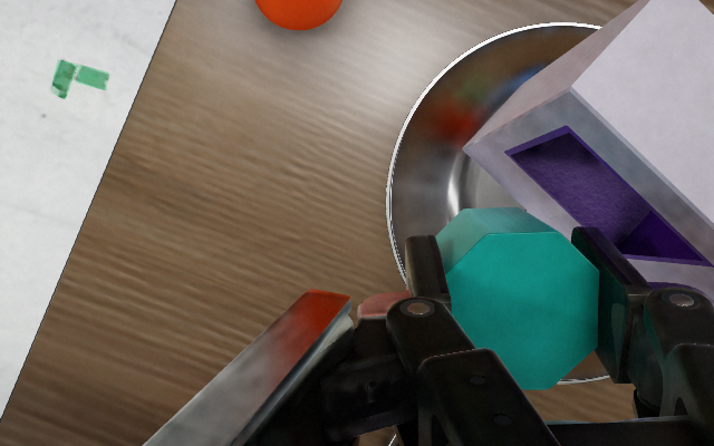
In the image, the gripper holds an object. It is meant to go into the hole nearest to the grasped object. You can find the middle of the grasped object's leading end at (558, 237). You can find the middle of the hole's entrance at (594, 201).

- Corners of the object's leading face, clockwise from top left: (516, 203), (555, 226), (611, 281), (560, 246)
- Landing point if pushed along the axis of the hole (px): (592, 200)
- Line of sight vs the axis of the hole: 73°
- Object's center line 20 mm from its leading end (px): (501, 293)
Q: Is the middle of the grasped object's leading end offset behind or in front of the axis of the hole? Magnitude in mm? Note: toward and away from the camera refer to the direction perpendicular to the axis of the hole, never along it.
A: 0 mm
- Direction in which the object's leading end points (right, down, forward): [0.69, -0.71, -0.13]
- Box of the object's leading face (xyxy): [516, 203, 611, 281]
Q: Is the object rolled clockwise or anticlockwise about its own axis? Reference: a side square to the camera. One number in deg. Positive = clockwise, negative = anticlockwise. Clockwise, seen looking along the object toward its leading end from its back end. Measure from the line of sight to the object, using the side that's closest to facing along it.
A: 18
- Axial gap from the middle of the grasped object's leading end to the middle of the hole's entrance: 13 mm
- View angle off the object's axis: 87°
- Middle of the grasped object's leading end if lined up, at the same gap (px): (559, 239)
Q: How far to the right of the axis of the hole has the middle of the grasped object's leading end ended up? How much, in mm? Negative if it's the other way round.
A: 0
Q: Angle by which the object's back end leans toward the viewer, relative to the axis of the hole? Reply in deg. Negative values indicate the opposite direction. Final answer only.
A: -10
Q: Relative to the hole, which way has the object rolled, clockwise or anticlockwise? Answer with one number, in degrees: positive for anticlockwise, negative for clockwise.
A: -3
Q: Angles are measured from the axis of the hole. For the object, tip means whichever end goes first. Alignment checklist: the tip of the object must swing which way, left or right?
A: left
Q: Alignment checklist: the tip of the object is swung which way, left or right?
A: right
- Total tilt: 10°
